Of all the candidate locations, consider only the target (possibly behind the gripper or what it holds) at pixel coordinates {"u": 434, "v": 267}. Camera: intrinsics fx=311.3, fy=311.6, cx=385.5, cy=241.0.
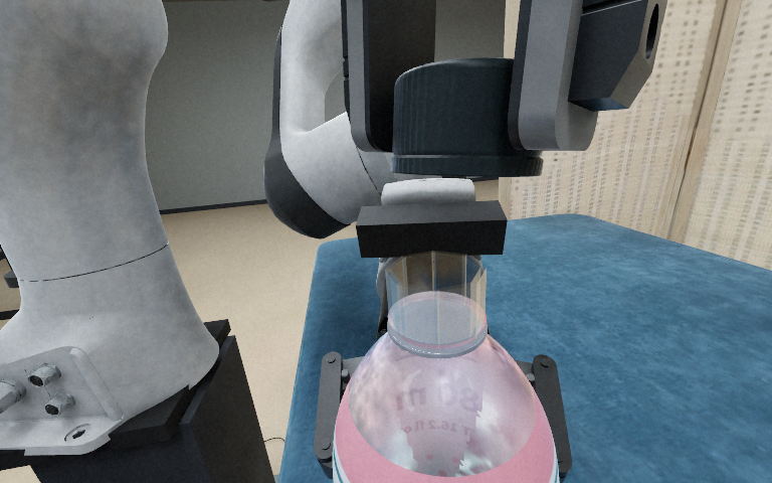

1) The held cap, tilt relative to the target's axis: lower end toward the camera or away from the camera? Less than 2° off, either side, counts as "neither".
toward
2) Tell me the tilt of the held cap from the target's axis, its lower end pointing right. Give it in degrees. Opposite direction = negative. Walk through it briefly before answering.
Lower end at [462, 173]
10 mm back along its center line: [465, 124]
If it were straight, that would be at [462, 124]
The difference has a component of 3.8 px right
At about 4.97 px/mm, that's 3.8 / 4.97 = 0.8 mm
Its top leans asin(0.8 / 10) = 5° that way, so its lower end points left
Answer: -5
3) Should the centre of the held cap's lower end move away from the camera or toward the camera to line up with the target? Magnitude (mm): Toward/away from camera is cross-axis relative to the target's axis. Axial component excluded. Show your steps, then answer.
Lower end at [462, 173], target at [434, 267]
Gap along the axis ≈ 24.3 mm
Pushed straight on, it lands at [462, 275]
Its miss has a component of 7.1 px toward the camera
Scale that way ≈ 1.67 px/mm
Offset = 7.1 / 1.67 = 4.3 mm
Answer: away, 4.3 mm
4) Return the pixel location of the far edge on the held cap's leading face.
[458, 171]
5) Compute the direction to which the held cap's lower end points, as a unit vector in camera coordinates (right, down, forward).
[-0.01, 0.97, 0.25]
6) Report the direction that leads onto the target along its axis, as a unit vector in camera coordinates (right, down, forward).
[0.08, 0.94, 0.32]
